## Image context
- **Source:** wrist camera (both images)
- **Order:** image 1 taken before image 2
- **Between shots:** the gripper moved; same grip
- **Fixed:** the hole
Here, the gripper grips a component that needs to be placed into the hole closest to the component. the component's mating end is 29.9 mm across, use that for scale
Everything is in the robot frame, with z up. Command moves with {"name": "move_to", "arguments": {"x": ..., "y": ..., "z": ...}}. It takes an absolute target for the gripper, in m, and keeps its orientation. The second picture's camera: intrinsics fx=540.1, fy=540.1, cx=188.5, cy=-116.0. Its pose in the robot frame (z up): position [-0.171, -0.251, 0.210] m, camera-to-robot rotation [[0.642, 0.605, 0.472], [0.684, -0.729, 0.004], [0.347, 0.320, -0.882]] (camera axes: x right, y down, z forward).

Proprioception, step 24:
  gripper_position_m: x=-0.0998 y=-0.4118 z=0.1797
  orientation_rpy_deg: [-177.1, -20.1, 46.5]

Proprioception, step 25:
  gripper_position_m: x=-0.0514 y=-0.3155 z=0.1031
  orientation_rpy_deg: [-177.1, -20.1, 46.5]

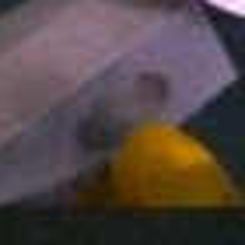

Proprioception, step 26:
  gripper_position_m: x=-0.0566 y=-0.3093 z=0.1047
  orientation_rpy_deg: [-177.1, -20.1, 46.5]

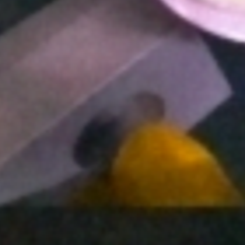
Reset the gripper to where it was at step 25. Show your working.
Now at x=-0.0566 y=-0.3093 z=0.1047
Move by x=0.0052 y=-0.0062 z=-0.0016
x: -0.0566 + 0.0052 = -0.0514
y: -0.3093 - 0.0062 = -0.3155
z: 0.1047 - 0.0016 = 0.1031
Answer: {"name": "move_to", "arguments": {"x": -0.0514, "y": -0.3155, "z": 0.1031}}
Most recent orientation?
[-177.1, -20.1, 46.5]
